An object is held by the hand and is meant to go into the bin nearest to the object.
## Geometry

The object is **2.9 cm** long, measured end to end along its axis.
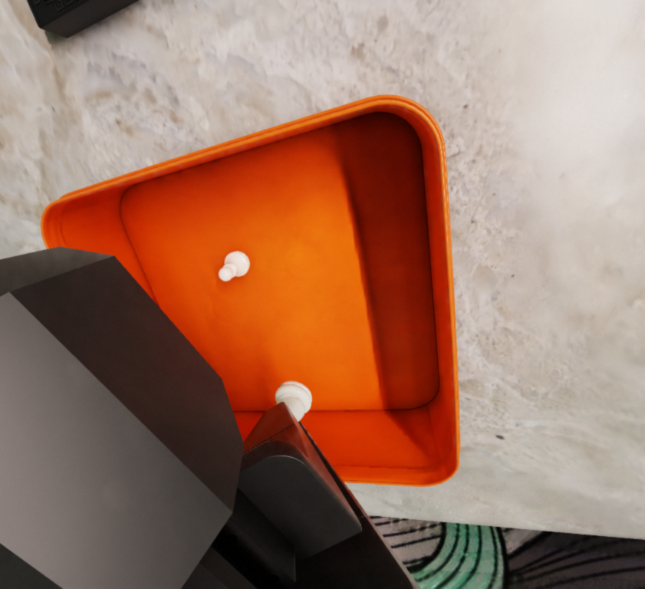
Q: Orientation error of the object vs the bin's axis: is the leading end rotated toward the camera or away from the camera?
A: Toward
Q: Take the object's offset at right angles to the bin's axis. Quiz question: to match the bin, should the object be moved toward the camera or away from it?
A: Toward it
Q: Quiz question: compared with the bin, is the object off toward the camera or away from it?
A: Away from it
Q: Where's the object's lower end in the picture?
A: (295, 393)
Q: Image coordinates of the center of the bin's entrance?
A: (250, 354)
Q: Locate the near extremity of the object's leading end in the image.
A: (301, 382)
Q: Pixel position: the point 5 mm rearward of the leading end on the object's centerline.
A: (292, 401)
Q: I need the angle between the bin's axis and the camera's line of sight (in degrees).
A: 41°
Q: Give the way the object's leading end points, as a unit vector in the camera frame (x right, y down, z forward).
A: [0.30, -0.47, 0.83]
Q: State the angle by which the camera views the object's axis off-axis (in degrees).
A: 49°
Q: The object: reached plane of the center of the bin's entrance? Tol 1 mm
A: Yes
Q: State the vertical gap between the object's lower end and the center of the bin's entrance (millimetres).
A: 0.9 mm
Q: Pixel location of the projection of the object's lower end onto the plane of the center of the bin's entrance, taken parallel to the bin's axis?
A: (295, 392)
